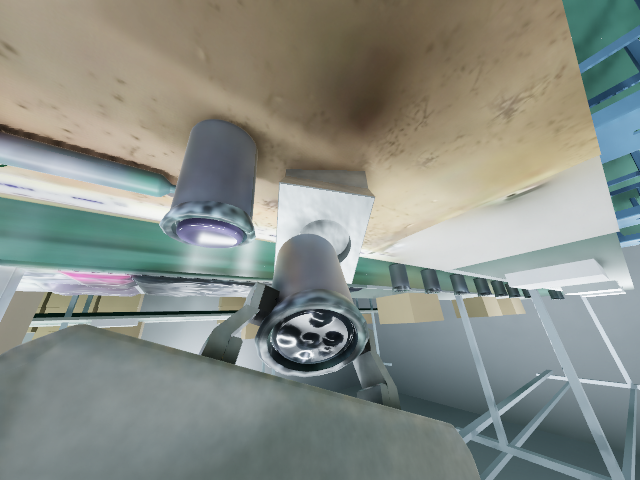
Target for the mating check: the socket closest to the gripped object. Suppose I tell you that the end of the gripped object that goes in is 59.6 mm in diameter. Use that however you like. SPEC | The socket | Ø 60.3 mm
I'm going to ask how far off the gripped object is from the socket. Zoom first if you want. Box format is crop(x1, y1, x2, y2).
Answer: crop(220, 150, 420, 350)
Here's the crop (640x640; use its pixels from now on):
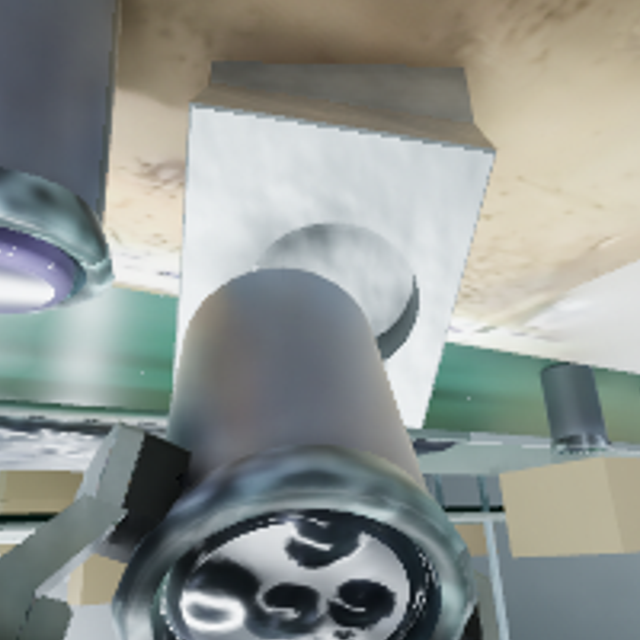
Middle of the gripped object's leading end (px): (278, 349)
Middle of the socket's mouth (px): (332, 304)
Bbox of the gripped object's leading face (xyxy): [185, 265, 369, 423]
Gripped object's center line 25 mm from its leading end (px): (282, 395)
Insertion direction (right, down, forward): [0.03, -0.44, 0.90]
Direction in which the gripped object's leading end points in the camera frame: [-0.10, -0.43, 0.90]
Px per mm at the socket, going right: 2.9
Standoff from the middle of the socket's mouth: 25 mm
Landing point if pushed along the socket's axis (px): (284, 311)
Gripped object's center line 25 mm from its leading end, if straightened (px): (271, 396)
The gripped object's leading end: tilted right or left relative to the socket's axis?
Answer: Left
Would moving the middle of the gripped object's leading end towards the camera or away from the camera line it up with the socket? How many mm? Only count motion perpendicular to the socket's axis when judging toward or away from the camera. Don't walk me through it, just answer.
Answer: 5 mm towards
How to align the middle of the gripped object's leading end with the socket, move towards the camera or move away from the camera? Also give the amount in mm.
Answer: 5 mm towards
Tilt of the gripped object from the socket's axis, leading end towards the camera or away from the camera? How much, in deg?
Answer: 1° away
